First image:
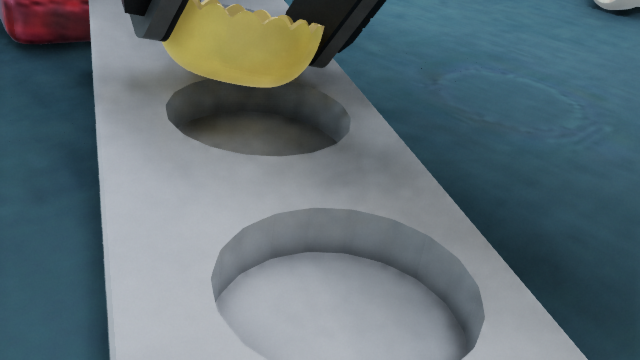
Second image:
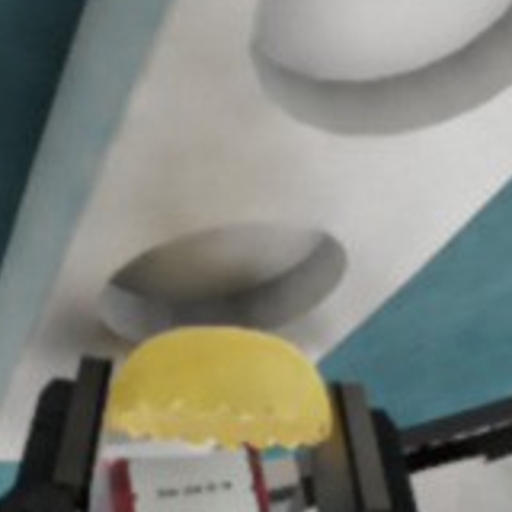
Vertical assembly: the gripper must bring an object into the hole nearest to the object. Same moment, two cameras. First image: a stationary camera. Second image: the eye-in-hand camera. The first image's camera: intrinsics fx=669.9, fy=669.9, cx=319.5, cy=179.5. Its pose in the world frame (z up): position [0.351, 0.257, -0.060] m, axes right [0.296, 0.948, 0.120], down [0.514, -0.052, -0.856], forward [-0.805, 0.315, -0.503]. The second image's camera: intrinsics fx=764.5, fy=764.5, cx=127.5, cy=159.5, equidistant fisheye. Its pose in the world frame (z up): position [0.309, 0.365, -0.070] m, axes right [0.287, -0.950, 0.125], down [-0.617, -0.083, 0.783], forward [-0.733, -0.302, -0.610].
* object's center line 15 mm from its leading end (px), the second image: [218, 410]
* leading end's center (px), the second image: [223, 342]
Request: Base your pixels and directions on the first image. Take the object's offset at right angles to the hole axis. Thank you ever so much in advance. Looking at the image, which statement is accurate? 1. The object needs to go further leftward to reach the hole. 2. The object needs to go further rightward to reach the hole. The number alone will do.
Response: 2
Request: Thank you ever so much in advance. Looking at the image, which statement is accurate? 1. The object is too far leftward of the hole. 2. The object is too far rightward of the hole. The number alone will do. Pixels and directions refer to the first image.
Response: 1
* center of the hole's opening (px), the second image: [224, 292]
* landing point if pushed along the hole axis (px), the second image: [220, 327]
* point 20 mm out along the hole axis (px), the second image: [244, 386]
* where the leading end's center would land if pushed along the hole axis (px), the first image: [228, 88]
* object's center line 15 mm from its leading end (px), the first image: [239, 25]
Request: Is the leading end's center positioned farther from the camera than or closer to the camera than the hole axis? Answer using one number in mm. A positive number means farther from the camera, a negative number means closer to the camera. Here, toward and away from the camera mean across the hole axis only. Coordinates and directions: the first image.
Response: 13.8
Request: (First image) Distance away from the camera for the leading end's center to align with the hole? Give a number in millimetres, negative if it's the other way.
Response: -13.8
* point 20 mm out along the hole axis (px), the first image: [265, 41]
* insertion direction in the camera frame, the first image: [-0.12, 0.86, 0.50]
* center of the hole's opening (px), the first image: [260, 111]
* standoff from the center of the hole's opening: 3.5 mm
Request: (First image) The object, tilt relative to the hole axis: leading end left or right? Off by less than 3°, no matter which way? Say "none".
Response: left
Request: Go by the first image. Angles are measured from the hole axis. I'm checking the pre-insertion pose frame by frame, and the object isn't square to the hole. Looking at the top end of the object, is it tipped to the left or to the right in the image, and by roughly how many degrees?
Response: To the right, about 7°
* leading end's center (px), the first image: [229, 77]
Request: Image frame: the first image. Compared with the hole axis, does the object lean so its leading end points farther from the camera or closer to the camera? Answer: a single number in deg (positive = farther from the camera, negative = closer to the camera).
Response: -15
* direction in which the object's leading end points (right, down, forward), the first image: [-0.22, 0.94, 0.25]
